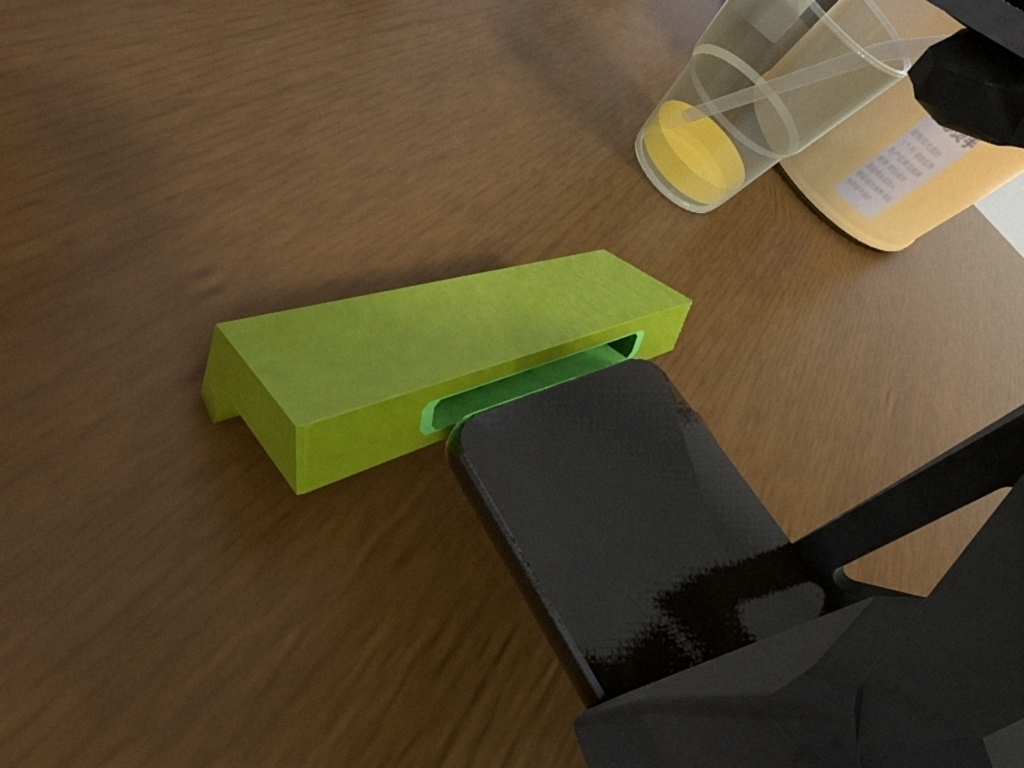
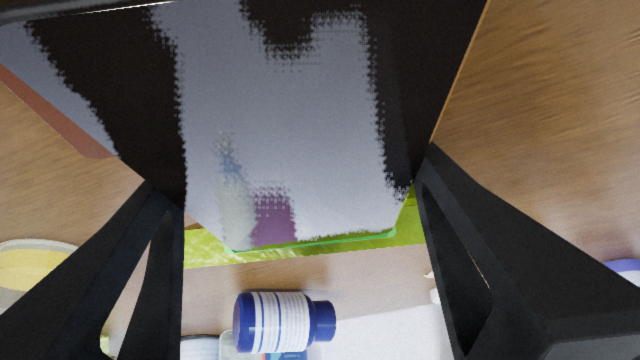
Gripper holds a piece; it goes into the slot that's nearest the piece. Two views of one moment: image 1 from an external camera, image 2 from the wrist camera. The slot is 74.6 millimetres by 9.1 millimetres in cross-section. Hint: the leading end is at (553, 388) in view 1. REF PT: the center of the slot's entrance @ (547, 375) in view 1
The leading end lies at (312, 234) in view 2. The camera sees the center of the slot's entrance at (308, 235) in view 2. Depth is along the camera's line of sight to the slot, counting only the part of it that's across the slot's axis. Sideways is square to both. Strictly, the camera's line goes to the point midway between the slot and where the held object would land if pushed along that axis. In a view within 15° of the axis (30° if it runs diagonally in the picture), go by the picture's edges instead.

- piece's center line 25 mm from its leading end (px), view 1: (606, 469)
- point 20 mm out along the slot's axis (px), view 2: (305, 242)
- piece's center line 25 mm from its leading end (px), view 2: (307, 220)
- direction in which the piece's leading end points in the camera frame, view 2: [0.06, 0.34, 0.94]
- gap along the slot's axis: 4.3 mm
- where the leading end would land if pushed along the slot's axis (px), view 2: (312, 233)
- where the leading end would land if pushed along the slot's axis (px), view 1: (542, 380)
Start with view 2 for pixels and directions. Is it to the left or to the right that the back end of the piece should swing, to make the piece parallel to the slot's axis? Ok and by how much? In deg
right, 1 degree
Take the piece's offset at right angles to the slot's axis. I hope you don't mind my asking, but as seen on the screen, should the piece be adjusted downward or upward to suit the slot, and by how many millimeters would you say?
Downward, 1.0 mm
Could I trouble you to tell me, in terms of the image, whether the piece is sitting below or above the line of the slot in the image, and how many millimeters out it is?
Above, 1.0 mm
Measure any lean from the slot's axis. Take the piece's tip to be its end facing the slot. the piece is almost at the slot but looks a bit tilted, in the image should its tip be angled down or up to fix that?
its tip should be angled up.
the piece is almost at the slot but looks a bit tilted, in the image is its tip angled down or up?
its tip is angled down.
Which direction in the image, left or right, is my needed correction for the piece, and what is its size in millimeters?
Left, 1.9 mm
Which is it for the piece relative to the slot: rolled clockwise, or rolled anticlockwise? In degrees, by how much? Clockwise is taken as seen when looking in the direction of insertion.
anticlockwise, 1 degree
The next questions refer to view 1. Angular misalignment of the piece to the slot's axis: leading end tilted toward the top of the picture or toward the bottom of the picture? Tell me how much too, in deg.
up, 17 degrees
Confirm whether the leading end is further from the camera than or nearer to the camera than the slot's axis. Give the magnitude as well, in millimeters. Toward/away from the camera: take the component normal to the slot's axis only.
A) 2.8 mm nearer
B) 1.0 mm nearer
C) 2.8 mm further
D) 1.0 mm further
B
